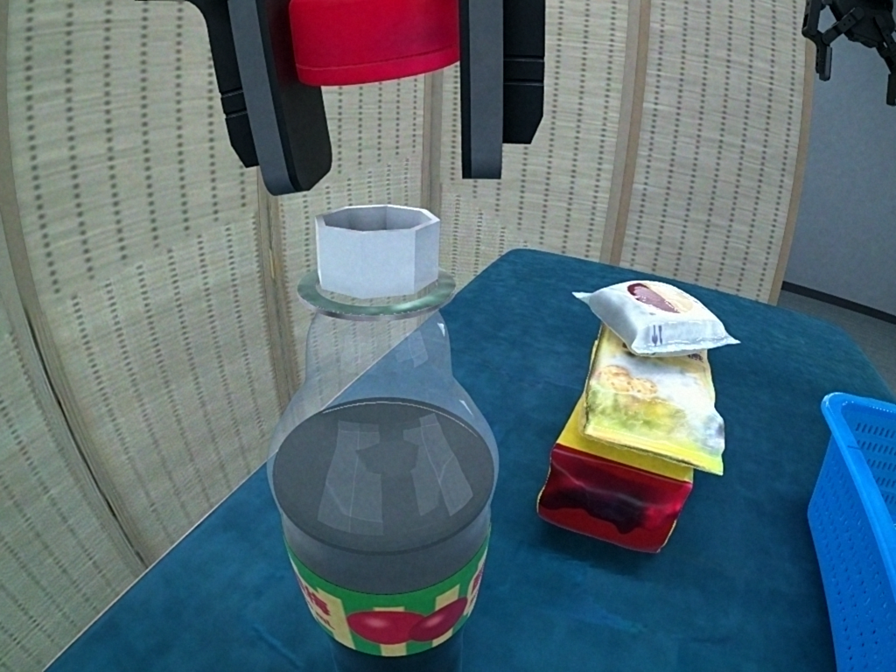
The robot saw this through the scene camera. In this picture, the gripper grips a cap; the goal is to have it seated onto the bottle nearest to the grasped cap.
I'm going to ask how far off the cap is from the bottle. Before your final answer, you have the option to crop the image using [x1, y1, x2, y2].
[260, 0, 610, 350]
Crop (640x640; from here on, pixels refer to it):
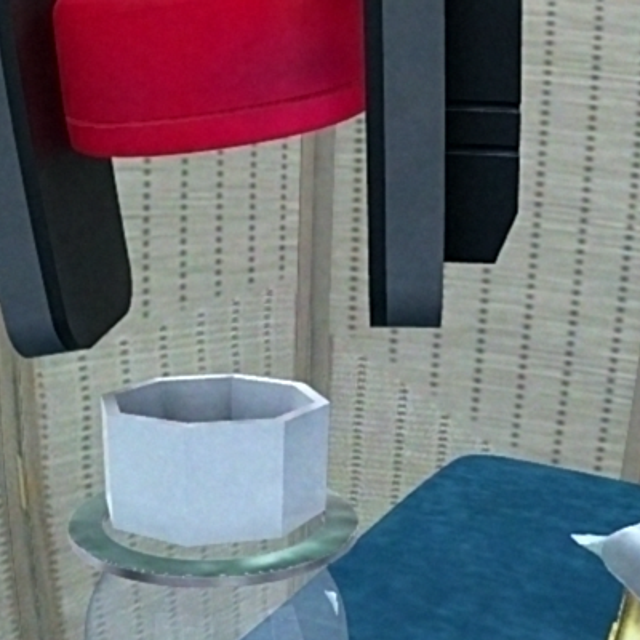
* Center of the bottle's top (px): [212, 397]
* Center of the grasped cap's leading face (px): [221, 113]
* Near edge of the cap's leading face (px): [230, 149]
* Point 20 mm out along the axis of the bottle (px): [214, 212]
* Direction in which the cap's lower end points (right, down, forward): [0.07, 0.68, 0.73]

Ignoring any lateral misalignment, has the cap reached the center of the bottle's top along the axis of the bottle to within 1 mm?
No
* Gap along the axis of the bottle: 30.5 mm
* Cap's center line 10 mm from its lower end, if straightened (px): [225, 21]
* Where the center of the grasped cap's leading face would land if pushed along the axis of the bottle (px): [216, 397]

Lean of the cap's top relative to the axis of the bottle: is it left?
Yes

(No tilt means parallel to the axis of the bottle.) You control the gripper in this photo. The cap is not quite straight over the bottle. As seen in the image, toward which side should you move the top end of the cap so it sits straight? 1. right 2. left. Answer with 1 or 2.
1

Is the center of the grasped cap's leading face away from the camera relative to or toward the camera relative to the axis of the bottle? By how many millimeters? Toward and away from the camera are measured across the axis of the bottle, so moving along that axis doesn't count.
0.2 mm toward

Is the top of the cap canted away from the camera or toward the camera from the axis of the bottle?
Toward
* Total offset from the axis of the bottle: 0.5 mm
